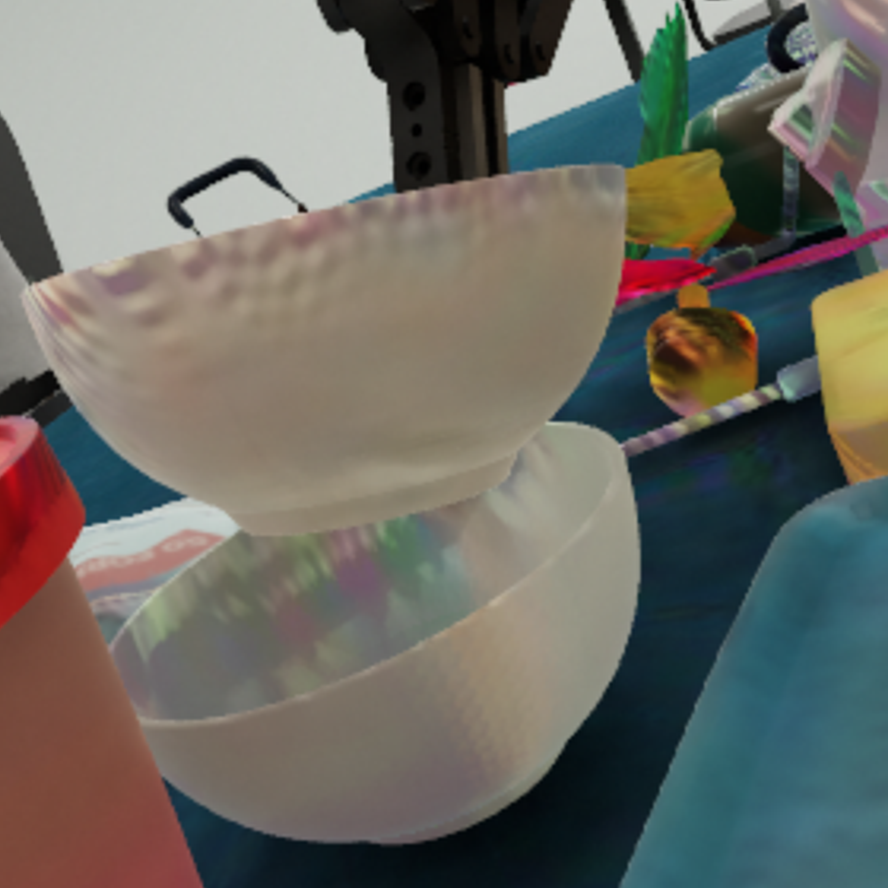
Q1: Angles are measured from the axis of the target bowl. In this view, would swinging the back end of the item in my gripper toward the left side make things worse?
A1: No
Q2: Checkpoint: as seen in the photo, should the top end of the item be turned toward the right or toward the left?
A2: left
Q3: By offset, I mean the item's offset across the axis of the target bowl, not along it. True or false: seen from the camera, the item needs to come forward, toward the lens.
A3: False
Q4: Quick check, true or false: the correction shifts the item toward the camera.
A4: False
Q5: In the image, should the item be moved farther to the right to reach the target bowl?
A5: No
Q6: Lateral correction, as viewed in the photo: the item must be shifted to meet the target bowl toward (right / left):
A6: Left
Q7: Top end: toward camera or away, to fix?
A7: toward
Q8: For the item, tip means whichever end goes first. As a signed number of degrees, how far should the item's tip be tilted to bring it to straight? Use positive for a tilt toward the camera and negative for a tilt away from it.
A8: -10°
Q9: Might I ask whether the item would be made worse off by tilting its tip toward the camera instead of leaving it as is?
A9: Yes
